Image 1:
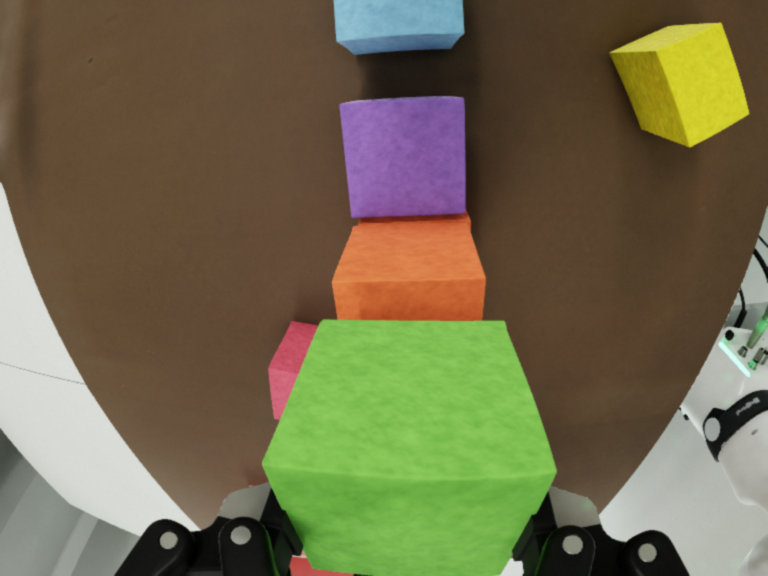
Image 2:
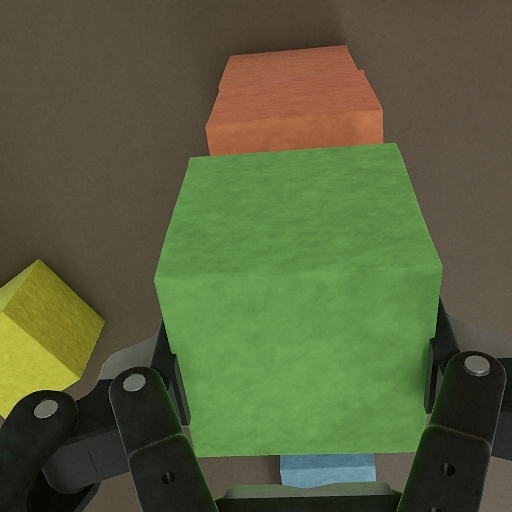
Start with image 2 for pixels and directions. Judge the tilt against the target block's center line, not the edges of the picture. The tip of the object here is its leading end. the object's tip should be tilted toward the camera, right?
no

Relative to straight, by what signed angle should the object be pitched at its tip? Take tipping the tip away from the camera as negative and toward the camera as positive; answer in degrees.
-5°

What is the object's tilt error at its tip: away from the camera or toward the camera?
The tip is off by 5° toward the camera.

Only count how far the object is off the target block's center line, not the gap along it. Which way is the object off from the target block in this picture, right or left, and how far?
Left, 1.1 mm
